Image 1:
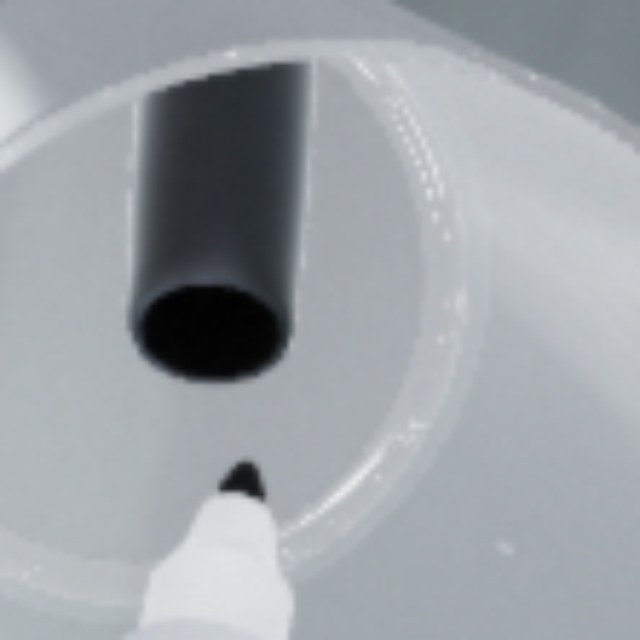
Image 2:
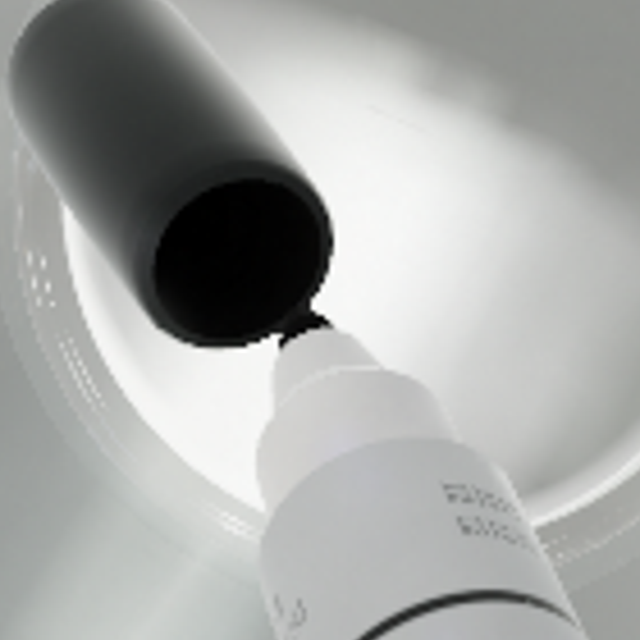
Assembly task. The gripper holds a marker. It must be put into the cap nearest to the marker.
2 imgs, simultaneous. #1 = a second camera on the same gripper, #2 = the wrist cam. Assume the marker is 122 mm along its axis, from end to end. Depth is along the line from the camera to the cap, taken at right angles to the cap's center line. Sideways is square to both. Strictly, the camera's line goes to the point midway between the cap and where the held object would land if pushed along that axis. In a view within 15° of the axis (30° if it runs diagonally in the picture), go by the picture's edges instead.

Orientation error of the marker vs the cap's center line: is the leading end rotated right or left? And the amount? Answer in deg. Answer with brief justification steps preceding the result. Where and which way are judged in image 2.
Leading end at (297, 314)
30 mm back along its center line: (417, 612)
If it were straight, that would be at (486, 564)
The difference has a component of 84.3 px left
At about 18.03 px/mm, that's 84.3 / 18.03 = 4.7 mm
Its back end leans asin(4.7 / 30) = 9° that way, so its leading end points right
Final answer: 9° right
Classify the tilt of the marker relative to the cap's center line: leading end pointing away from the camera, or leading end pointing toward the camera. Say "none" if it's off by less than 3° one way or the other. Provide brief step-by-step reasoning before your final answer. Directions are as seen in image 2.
If it were straight, the marker would be seen about 35° from end-on
It's seen about 36° from end-on
Its back end leans 36 - 35 = 1° away from the camera, so its leading end points toward the camera
Final answer: none
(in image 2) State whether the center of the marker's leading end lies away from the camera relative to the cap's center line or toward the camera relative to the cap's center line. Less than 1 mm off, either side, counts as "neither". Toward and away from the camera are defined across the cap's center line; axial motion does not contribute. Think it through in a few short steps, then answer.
Image 2: leading end at (297, 314), cap at (238, 260)
Image 1: leading end at (247, 464), cap at (210, 332)
Let g be the gap along the axis, d the offset away from image 2's camera, and s the offset to the right in image 2
s ≈ 1.1 mm
In image 2 it looks 5.2 mm out along the axis: 0.55 g + 0.84 d - 0.01 s = 5.2
In image 1 it looks 11.2 mm out along the axis: 0.77 g + 0.45 d + 0.46 s = 11.2
Solving: g = 16.6 mm, d = -4.7 mm
Final answer: Toward
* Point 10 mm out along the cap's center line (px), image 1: (204, 418)
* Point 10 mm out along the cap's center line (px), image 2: (284, 322)
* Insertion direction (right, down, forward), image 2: [-0.36, -0.48, 0.80]
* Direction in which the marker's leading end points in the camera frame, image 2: [-0.24, -0.56, 0.79]
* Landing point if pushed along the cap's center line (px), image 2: (219, 209)
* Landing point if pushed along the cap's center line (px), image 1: (255, 318)
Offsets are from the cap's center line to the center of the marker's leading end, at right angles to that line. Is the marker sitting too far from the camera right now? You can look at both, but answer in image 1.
No
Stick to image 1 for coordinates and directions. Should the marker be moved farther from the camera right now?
Yes
